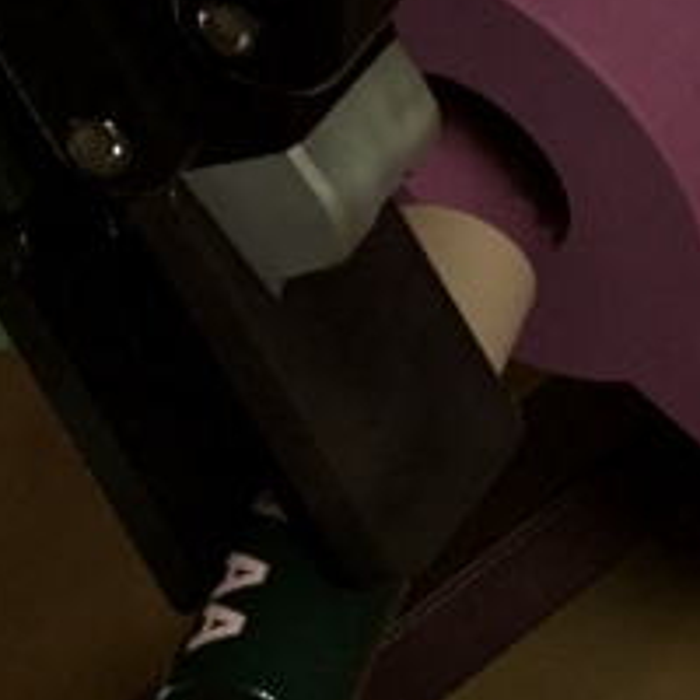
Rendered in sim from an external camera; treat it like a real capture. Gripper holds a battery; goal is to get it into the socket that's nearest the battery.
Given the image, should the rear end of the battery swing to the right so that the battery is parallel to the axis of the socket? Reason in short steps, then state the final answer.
Leading end at [461, 244]
30 mm back along its center line: [330, 536]
If it were straight, that would be at [240, 493]
The difference has a component of 95.3 px to the right
At about 12.84 px/mm, that's 95.3 / 12.84 = 7.4 mm
Its rear end leans asin(7.4 / 30) = 14° that way, so its leading end points to the left
Answer: no

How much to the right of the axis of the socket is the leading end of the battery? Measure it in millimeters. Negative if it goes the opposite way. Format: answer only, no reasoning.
3.7

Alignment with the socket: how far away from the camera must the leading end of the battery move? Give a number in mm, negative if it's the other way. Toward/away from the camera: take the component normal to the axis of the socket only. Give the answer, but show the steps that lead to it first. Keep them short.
Leading end at [461, 244], socket at [469, 164]
Gap along the axis ≈ 5.6 mm
Pushed straight in, it lands at [501, 199]
Its miss has a component of 5.5 px further from the camera
Scale that way ≈ 6.35 px/mm
Offset = 5.5 / 6.35 = 0.9 mm
Answer: -0.9
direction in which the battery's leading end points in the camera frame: [0.38, -0.77, 0.52]
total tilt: 15 deg
